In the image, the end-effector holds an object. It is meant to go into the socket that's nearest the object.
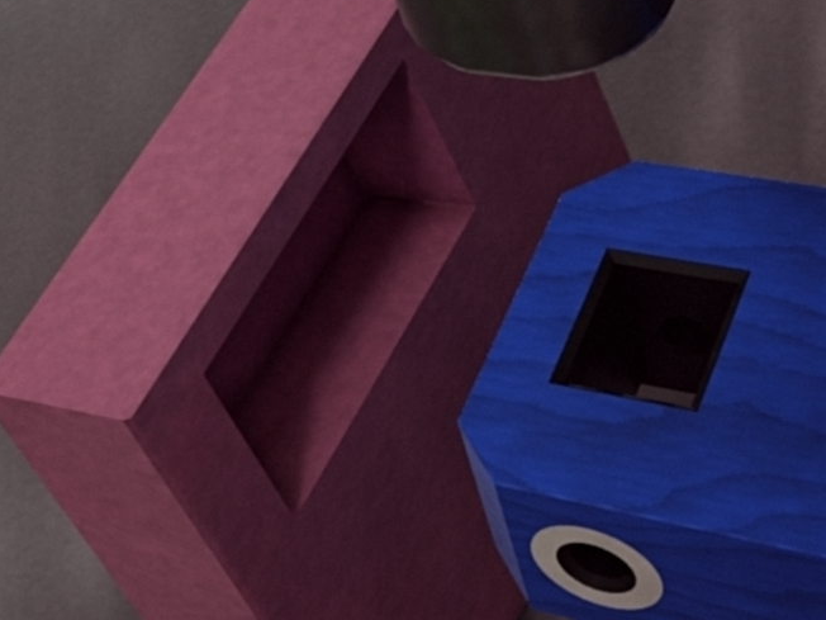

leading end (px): (528, 368)
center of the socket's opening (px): (350, 284)
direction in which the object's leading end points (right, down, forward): [-0.86, -0.13, 0.49]
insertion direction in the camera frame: [-0.77, -0.07, 0.64]
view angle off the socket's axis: 55 degrees
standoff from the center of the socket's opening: 23.6 mm
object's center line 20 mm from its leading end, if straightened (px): (662, 390)
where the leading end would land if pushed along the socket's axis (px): (385, 345)

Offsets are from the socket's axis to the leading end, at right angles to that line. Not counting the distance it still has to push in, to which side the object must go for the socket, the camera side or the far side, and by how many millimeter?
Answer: To the camera side, 10.8 mm.

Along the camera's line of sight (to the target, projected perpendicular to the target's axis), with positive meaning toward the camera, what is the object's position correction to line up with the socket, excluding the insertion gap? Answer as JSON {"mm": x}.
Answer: {"mm": 10.8}

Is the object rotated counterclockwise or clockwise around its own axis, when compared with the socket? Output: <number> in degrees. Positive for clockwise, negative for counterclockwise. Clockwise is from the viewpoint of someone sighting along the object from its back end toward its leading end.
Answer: +1

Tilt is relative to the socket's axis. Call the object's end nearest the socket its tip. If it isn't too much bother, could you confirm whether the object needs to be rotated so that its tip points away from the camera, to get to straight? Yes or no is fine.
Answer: Yes

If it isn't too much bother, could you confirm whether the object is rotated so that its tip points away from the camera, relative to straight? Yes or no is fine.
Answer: No

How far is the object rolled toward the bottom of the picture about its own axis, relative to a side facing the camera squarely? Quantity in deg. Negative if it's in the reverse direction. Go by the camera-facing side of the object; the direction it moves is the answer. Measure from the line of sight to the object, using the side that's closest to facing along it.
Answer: -36

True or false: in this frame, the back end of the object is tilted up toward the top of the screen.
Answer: False

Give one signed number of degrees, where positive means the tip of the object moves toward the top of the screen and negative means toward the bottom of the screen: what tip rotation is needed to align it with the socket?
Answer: -2
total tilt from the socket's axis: 10 degrees
